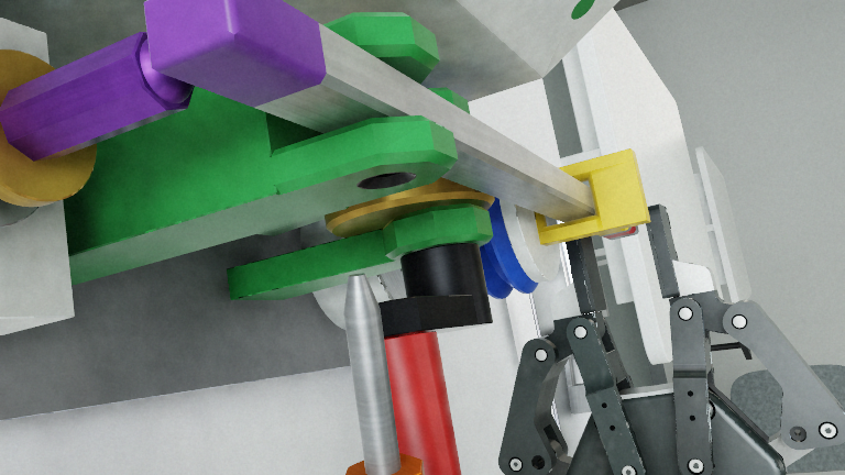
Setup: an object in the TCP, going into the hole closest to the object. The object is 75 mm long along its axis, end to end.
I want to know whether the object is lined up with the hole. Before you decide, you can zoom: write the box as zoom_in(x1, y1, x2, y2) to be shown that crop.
zoom_in(90, 70, 480, 460)
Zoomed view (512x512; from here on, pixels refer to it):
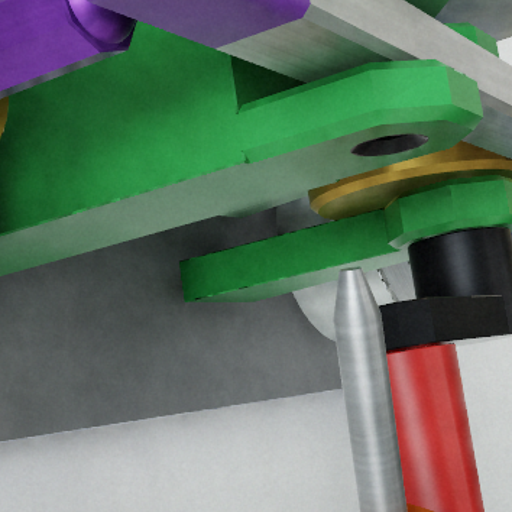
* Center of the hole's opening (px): [389, 145]
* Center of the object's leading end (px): [350, 268]
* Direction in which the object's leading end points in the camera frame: [-0.13, -0.99, -0.10]
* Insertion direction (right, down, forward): [-0.17, -0.97, 0.16]
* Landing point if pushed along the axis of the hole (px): [330, 141]
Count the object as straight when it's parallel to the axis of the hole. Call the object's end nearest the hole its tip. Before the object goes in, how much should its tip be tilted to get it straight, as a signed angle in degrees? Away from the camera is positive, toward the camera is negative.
+15.3°
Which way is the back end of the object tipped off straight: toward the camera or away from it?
The back end is tipped away from the camera.
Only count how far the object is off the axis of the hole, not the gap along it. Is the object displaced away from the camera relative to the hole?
No
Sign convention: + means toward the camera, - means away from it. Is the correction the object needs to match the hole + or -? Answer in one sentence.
The correction is -.
